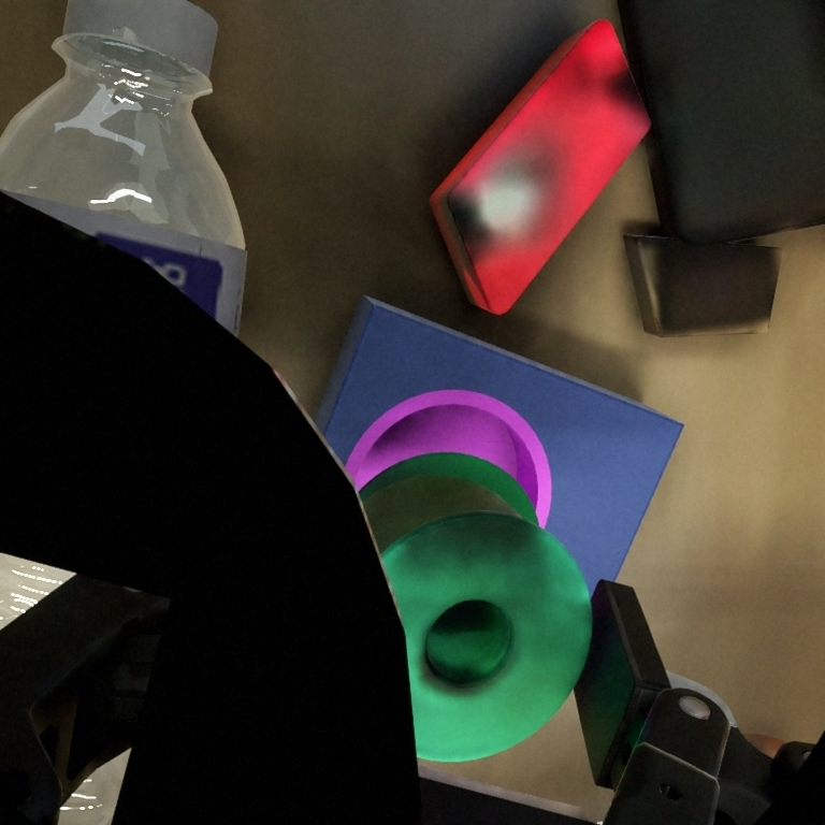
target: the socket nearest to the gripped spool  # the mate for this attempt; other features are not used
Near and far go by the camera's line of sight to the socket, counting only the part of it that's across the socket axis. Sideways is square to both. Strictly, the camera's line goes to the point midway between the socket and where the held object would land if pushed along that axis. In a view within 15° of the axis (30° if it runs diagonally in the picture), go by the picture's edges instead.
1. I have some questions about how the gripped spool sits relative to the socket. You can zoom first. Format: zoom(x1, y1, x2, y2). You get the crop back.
zoom(160, 240, 660, 740)
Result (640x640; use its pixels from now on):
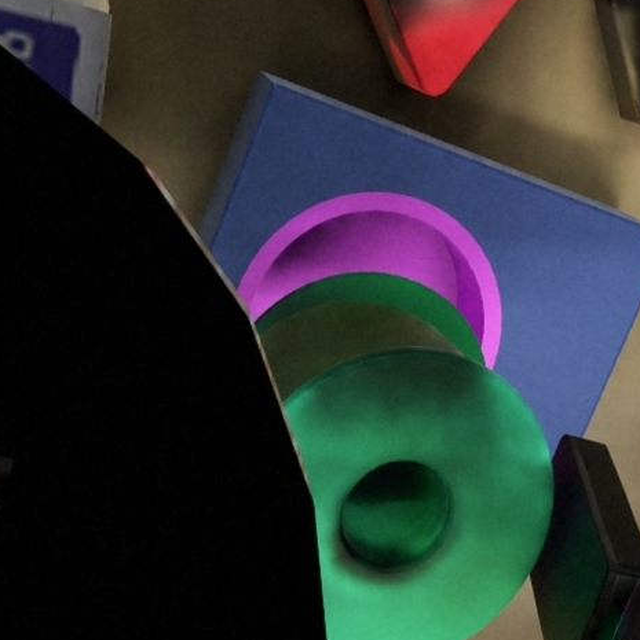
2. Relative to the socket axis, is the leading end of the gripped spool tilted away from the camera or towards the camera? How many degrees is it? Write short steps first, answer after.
If it were straight, the gripped spool would be seen about 23° from end-on
It's seen about 27° from end-on
Its back end leans 27 - 23 = 4° away from the camera, so its leading end points towards the camera
Answer: towards, 4°
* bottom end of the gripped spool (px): (353, 407)
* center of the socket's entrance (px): (365, 333)
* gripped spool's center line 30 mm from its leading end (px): (391, 491)
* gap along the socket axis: 36.3 mm
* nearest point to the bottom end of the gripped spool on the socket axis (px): (402, 395)
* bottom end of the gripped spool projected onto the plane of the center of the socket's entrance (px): (323, 343)
